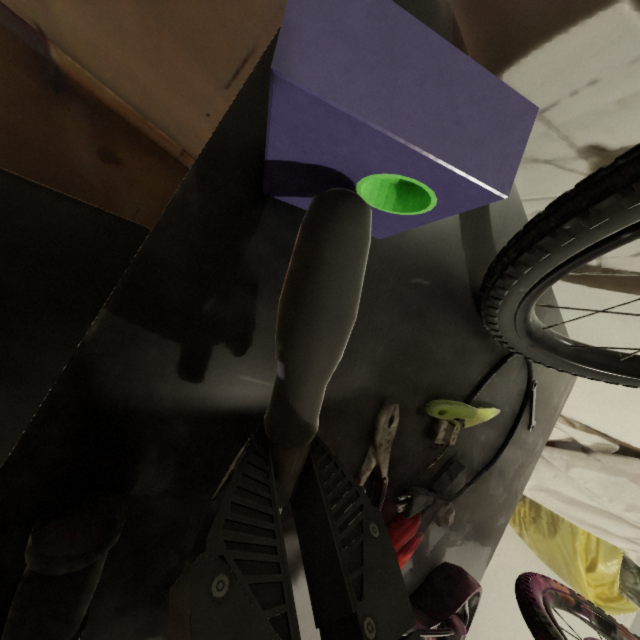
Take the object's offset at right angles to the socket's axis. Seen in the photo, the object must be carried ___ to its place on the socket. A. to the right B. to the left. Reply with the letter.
A
